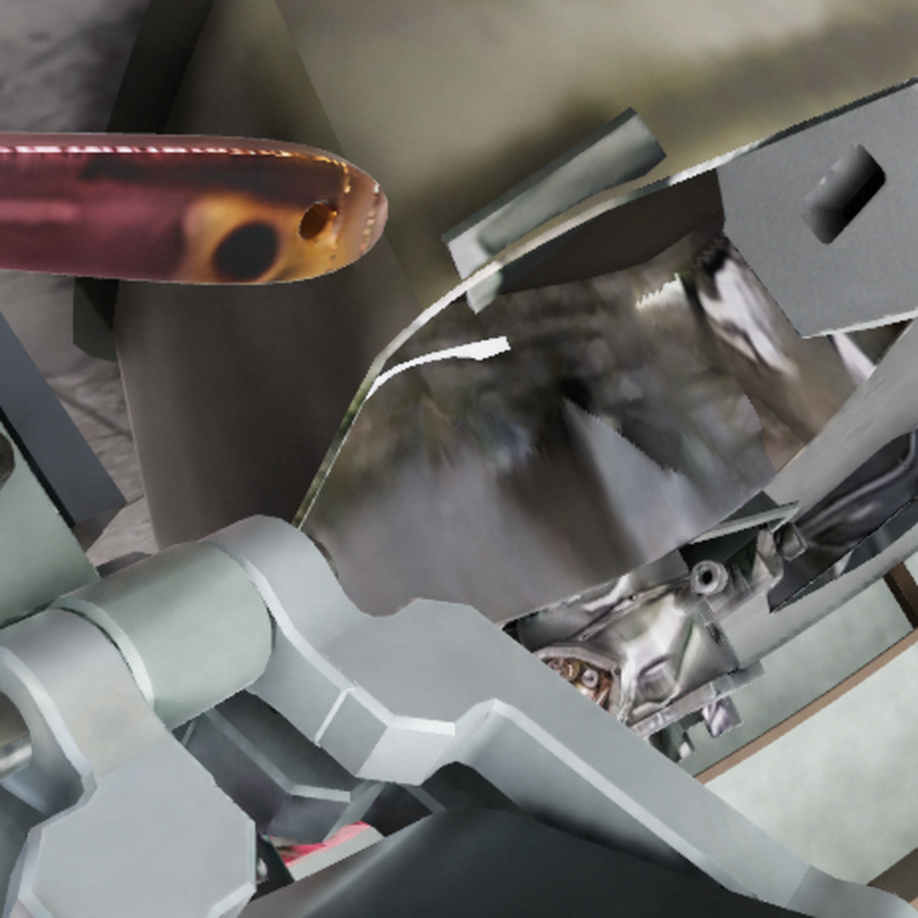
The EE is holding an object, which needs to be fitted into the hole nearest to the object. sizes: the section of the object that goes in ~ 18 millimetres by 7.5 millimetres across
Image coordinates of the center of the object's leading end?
[372, 216]

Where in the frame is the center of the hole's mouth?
[841, 194]

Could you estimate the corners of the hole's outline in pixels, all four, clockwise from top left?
[856, 138], [889, 177], [825, 249], [794, 209]

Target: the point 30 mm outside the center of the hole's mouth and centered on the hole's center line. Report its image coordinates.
[791, 188]

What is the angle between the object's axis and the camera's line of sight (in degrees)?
45°

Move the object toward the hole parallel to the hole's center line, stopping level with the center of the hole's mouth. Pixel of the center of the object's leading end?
[839, 236]

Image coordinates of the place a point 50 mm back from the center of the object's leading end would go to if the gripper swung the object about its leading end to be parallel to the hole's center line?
[56, 194]

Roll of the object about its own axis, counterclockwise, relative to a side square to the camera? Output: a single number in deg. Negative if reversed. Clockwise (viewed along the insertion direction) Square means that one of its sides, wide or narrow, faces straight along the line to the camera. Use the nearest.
-23

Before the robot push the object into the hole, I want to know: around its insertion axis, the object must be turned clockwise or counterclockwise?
Clockwise

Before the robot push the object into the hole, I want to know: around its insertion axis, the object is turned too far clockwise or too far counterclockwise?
Too far counterclockwise

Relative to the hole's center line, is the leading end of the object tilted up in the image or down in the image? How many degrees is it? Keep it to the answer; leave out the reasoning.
up, 1°

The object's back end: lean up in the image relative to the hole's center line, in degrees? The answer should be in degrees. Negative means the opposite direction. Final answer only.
-1
